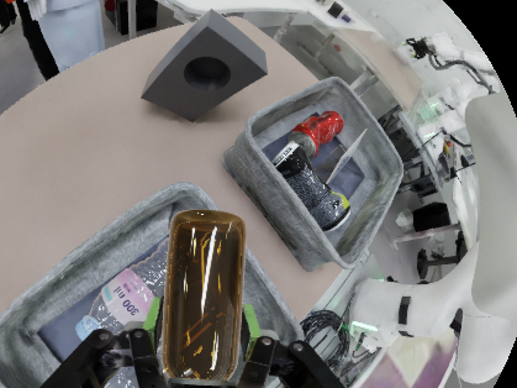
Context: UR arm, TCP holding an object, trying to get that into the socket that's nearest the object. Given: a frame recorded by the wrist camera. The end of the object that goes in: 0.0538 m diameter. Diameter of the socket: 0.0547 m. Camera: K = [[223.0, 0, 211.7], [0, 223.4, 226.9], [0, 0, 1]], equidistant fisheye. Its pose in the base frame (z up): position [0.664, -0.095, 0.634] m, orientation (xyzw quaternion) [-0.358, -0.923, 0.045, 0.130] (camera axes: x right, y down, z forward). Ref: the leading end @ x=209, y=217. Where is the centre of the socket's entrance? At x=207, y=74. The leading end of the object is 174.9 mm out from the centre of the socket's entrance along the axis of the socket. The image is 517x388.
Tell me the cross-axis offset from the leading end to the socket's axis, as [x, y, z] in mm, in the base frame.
[7.9, -8.8, -27.8]
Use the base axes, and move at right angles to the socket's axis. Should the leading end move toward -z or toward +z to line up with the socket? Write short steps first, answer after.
Move to the right ≈ -15.2 mm, along [-0.66, 0.74, 0.13]
Move further from the camera ≈ 26.1 mm, along [-0.08, 0.09, -0.99]
z: -15.2 × 0.13 + 26.1 × -0.99 = -27.8 mm
So: -z
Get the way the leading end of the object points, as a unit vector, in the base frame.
[-0.73, -0.68, 0.01]
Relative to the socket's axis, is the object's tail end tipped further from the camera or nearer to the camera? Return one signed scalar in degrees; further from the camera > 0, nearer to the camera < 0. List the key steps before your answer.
If it were straight, the object would be seen about 76° from end-on
It's seen about 77° from end-on
Its tail end leans 77 - 76 = 1° further from the camera, so its leading end points nearer to the camera
So: 1
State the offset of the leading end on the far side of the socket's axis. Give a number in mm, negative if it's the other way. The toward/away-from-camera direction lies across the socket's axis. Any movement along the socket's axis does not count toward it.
-26.1
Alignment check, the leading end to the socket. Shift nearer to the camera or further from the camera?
further
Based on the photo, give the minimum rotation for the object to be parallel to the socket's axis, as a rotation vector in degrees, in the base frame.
[0, 0, -1]
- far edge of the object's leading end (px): x=207, y=224
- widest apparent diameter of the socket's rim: 47 px
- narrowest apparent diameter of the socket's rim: 34 px
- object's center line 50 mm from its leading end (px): x=204, y=289
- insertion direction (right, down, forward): [0.08, -0.98, 0.20]
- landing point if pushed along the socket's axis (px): x=222, y=59
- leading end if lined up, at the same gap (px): x=188, y=223
